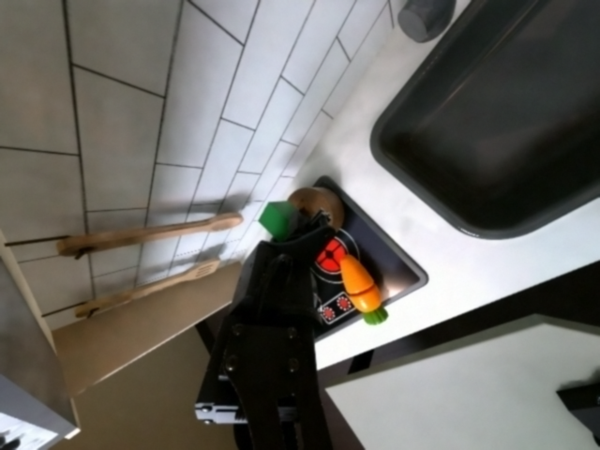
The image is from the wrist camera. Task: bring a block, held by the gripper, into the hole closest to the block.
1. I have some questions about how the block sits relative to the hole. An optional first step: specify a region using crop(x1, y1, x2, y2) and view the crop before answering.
crop(240, 170, 340, 270)
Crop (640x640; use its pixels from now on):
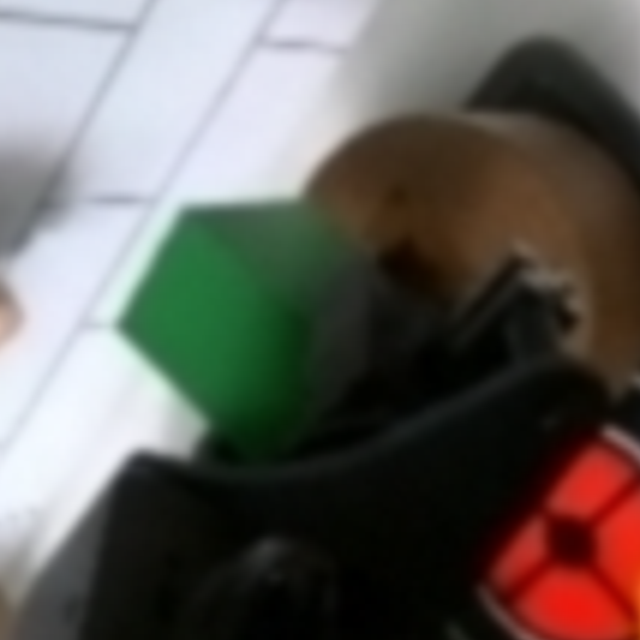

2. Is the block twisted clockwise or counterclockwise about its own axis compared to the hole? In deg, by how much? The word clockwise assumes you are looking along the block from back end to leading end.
Counterclockwise, 6 degrees

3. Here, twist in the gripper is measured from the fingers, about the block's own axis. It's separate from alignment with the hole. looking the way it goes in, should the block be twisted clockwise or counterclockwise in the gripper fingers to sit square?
clockwise

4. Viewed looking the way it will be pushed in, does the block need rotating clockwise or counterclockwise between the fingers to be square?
clockwise

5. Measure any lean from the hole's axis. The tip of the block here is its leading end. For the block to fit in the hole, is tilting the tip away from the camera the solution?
No

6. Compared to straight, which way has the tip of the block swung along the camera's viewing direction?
Away from the camera
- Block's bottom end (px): (339, 314)
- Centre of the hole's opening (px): (419, 301)
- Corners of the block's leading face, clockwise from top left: (303, 196), (451, 329), (374, 432), (237, 301)
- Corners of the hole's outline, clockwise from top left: (397, 182), (525, 328), (441, 418), (324, 277)
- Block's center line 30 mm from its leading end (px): (247, 338)
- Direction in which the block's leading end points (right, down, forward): [0.47, -0.16, 0.87]
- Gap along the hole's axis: 27 mm
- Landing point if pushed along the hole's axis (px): (416, 296)
